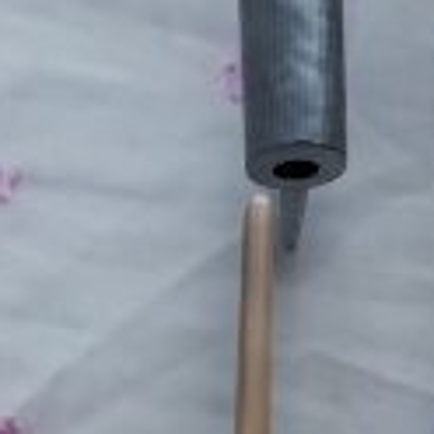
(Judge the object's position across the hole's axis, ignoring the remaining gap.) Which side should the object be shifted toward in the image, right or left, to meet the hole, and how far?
Right, 5 mm

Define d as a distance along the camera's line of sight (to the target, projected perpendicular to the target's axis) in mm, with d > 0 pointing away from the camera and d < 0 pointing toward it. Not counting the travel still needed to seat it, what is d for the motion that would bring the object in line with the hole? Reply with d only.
5

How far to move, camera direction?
5 mm away from the camera.

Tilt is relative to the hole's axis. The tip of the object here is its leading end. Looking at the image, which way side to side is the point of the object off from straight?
Right
